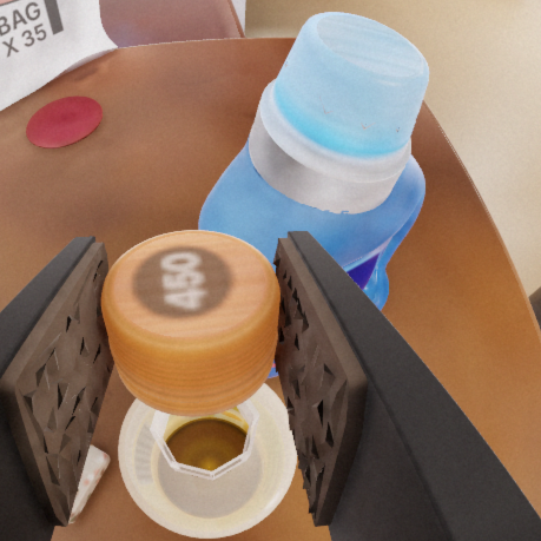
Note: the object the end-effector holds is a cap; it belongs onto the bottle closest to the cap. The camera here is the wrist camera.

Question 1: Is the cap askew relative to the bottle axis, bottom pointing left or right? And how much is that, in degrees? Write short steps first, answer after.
Bottom at (194, 348)
10 mm back along its center line: (191, 314)
If it were straight, that would be at (192, 328)
The difference has a component of 0.8 px left
At about 5.54 px/mm, that's 0.8 / 5.54 = 0.1 mm
Its back end leans asin(0.1 / 10) = 1° that way, so its bottom points right
Answer: Right, 1°

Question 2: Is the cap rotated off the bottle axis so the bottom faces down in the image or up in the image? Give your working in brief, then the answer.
Bottom at (194, 348)
10 mm back along its center line: (191, 314)
If it were straight, that would be at (192, 328)
The difference has a component of 15.7 px up in the image
At about 5.08 px/mm, that's 15.7 / 5.08 = 3.1 mm
Its back end leans asin(3.1 / 10) = 18° that way, so its bottom points down in the image
Answer: Down

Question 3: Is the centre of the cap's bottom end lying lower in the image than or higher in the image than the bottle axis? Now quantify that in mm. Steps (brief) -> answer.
Bottom at (194, 348), bottle at (205, 423)
Gap along the axis ≈ 22.4 mm
Pushed straight on, it lands at (198, 378)
Its miss has a component of 44.3 px up in the image
Scale that way ≈ 3.96 px/mm
Offset = 44.3 / 3.96 = 11.2 mm
Answer: Higher, 11.2 mm
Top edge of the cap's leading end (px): (196, 292)
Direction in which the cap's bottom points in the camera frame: [0.04, 0.73, 0.68]
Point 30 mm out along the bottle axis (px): (202, 393)
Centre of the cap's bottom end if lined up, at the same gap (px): (203, 402)
